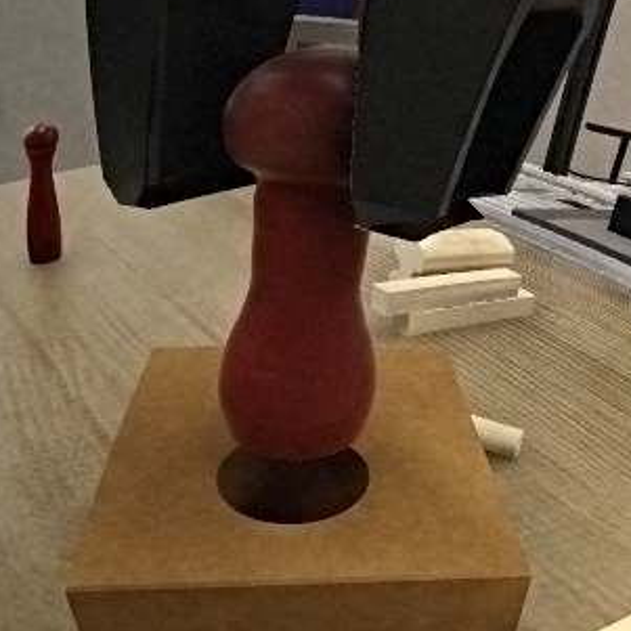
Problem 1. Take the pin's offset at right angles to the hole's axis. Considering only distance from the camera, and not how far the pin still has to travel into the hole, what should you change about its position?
Move it closer to the camera
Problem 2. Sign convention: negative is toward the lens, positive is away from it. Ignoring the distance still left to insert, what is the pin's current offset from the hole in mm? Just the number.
1.9
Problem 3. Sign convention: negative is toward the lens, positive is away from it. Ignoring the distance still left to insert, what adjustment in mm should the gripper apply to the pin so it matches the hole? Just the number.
-1.9
